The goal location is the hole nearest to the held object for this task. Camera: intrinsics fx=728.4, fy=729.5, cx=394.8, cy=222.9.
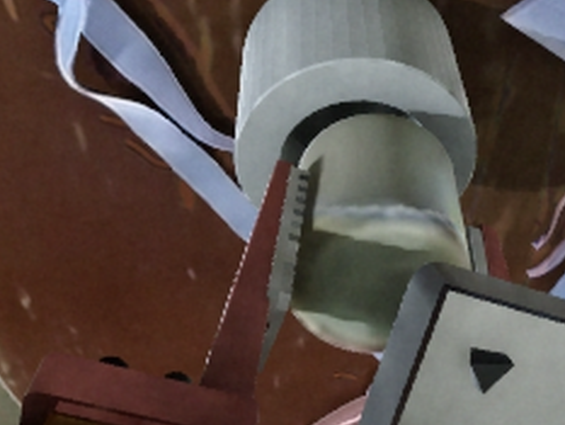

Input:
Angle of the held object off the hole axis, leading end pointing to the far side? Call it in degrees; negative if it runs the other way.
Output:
10.9
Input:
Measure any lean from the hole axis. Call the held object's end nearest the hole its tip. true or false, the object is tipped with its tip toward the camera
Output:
false
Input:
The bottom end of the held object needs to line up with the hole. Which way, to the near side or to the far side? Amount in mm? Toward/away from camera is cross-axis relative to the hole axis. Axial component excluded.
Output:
Near side, 0.2 mm
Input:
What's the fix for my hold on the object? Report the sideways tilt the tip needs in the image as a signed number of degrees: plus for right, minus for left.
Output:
-3.0°
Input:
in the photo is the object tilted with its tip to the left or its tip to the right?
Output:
right
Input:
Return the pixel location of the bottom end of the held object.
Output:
[375, 181]
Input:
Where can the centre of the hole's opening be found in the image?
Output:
[357, 164]
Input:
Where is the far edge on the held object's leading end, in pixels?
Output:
[380, 244]
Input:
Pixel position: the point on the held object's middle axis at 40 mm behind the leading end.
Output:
[377, 284]
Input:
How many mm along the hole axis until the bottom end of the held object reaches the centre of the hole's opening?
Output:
6.8 mm
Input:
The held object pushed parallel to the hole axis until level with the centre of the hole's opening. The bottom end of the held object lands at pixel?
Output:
[373, 163]
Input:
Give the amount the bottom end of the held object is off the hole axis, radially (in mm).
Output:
4.1 mm
